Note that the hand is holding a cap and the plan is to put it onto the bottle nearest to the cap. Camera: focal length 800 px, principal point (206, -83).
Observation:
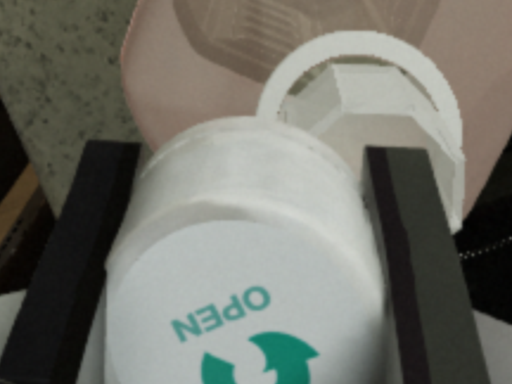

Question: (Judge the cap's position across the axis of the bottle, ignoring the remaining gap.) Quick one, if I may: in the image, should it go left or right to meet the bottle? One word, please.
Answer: right

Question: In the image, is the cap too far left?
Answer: Yes
